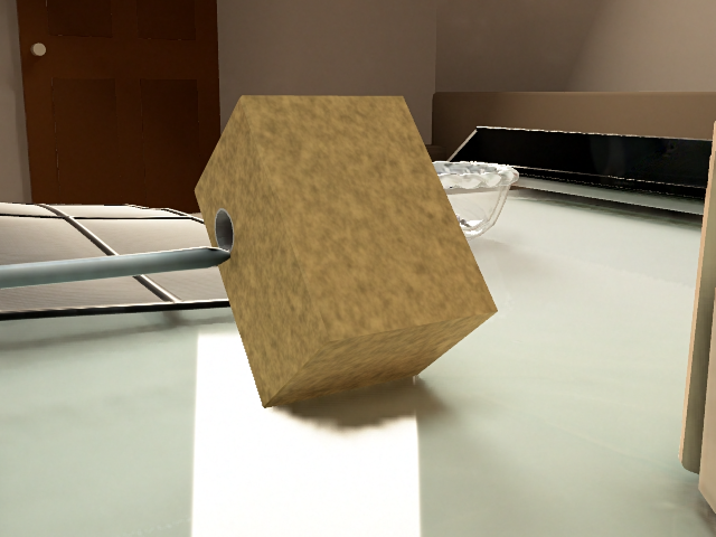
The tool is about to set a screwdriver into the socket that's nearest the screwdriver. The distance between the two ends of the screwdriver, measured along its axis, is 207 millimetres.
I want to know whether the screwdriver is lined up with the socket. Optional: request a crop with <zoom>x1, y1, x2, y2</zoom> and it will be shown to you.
<zoom>140, 160, 280, 300</zoom>
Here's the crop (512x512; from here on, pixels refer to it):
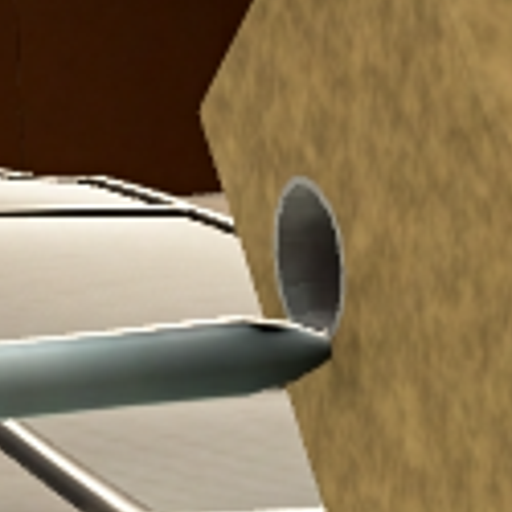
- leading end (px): (329,348)
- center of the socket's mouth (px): (308,261)
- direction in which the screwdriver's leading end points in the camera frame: [0.86, -0.10, 0.51]
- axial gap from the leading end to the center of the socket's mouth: 0.2 mm
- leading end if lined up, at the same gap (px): (305,261)
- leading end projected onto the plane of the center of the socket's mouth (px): (331,348)
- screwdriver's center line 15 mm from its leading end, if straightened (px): (116,371)
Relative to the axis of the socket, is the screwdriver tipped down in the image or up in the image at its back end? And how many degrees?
up, 1 deg
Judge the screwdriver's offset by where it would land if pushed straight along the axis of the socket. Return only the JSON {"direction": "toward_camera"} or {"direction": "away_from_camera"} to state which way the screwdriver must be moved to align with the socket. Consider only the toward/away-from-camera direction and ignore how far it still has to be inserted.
{"direction": "away_from_camera"}
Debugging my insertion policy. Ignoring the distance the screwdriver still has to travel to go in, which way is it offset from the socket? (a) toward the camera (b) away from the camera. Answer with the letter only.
a
